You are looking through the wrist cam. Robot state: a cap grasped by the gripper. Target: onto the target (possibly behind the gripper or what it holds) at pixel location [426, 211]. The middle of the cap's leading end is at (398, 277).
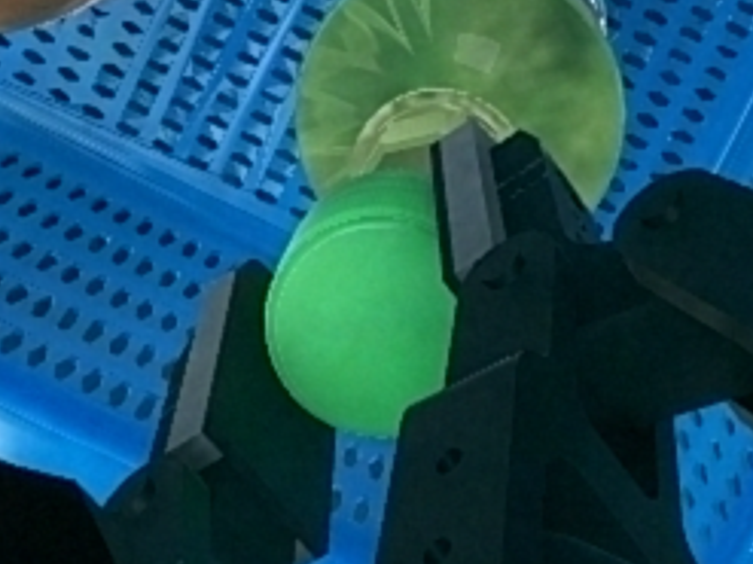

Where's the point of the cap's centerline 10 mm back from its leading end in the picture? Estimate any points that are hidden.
(388, 304)

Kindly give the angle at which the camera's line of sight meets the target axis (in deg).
19

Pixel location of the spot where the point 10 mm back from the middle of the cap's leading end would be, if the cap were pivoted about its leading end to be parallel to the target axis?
(388, 305)

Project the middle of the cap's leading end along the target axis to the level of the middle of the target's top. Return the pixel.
(416, 225)

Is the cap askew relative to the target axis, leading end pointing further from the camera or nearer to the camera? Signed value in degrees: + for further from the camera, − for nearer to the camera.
1

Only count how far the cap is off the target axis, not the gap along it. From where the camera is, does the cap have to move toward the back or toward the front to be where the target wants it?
front

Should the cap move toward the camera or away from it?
toward

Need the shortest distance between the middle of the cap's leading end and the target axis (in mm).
2.8
